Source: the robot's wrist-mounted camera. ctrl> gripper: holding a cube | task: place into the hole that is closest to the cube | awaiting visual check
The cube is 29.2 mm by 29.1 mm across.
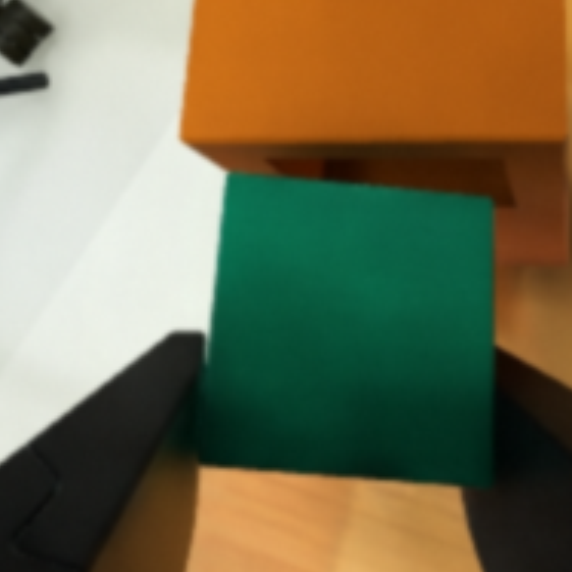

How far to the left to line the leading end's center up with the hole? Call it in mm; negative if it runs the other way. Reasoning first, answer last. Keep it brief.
Leading end at (341, 212), hole at (398, 184)
Gap along the axis ≈ 7.3 mm
Pushed straight in, it lands at (345, 154)
Its miss has a component of 54.6 px to the left
Scale that way ≈ 7.55 px/mm
Offset = 54.6 / 7.55 = 7.2 mm
Final answer: -7.2

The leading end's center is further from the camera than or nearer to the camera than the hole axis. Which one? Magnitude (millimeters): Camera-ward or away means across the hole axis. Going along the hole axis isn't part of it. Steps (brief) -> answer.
Leading end at (341, 212), hole at (398, 184)
Gap along the axis ≈ 7.3 mm
Pushed straight in, it lands at (345, 154)
Its miss has a component of 27.1 px nearer to the camera
Scale that way ≈ 1.7 px/mm
Offset = 27.1 / 1.7 = 15.9 mm
Final answer: nearer, 15.9 mm

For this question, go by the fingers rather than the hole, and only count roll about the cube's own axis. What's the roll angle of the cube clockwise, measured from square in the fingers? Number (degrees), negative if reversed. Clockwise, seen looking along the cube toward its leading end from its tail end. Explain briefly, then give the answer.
Across its leading end, its midline runs from (223, 201) to (458, 223)
Square in the fingers, that would run from (223, 202) to (459, 222)
So it's rolled about 2° clockwise
Final answer: 2

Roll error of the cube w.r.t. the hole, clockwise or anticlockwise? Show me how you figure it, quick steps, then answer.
Across its leading end, its midline runs from (223, 201) to (458, 223)
Matched to the hole, that would run from (230, 211) to (462, 213)
So it's rolled about 22° clockwise
Final answer: clockwise

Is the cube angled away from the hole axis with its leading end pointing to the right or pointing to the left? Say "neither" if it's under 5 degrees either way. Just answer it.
neither

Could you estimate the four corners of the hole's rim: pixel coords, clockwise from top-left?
(261, 158), (502, 158), (516, 207), (321, 204)

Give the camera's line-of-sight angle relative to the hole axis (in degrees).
78 degrees

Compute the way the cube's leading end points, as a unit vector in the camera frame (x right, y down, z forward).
[0.08, -0.94, 0.33]

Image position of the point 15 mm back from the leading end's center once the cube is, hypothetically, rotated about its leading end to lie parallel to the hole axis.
(334, 338)
